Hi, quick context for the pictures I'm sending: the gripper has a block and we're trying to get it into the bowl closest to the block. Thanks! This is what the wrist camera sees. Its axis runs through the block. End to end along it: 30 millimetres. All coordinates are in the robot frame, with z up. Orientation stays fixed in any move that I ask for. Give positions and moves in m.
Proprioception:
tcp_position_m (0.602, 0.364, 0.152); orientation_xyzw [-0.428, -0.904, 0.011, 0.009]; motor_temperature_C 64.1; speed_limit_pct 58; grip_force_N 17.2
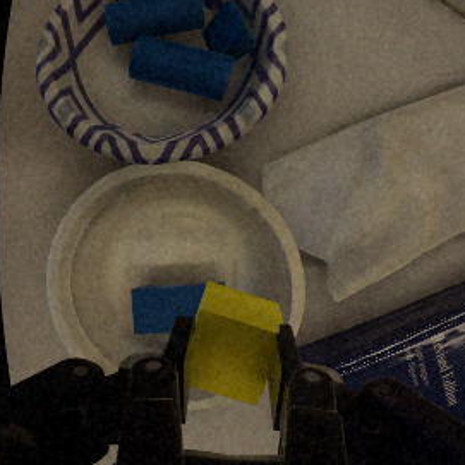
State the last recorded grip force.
17.2 N
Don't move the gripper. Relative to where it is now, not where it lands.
(0.000, 0.000, 0.000)
